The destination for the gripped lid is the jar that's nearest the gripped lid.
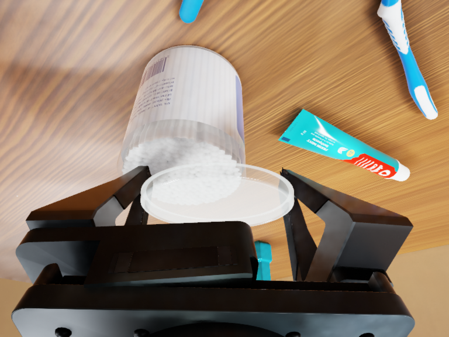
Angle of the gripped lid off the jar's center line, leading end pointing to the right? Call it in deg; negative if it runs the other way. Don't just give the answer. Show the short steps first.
Leading end at [217, 197]
10 mm back along its center line: [217, 215]
If it were straight, that would be at [217, 214]
The difference has a component of 0.5 px to the right
At about 1.9 px/mm, that's 0.5 / 1.9 = 0.3 mm
Its back end leans asin(0.3 / 10) = 2° that way, so its leading end points to the left
Answer: -2
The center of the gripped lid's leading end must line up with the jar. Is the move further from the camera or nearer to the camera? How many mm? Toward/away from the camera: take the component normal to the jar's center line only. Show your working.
Leading end at [217, 197], jar at [182, 177]
Gap along the axis ≈ 16.9 mm
Pushed straight on, it lands at [218, 172]
Its miss has a component of 7.8 px nearer to the camera
Scale that way ≈ 0.96 px/mm
Offset = 7.8 / 0.96 = 8.1 mm
Answer: further, 8.1 mm
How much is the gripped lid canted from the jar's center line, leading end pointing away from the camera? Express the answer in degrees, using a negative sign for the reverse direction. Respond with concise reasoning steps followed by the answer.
If it were straight, the gripped lid would be seen about 60° from end-on
It's seen about 68° from end-on
Its back end leans 68 - 60 = 8° further from the camera, so its leading end points nearer to the camera
Answer: -8
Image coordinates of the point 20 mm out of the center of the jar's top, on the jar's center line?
[179, 207]
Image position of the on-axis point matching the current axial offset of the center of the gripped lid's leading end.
[180, 202]
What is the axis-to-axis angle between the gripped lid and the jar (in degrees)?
8°
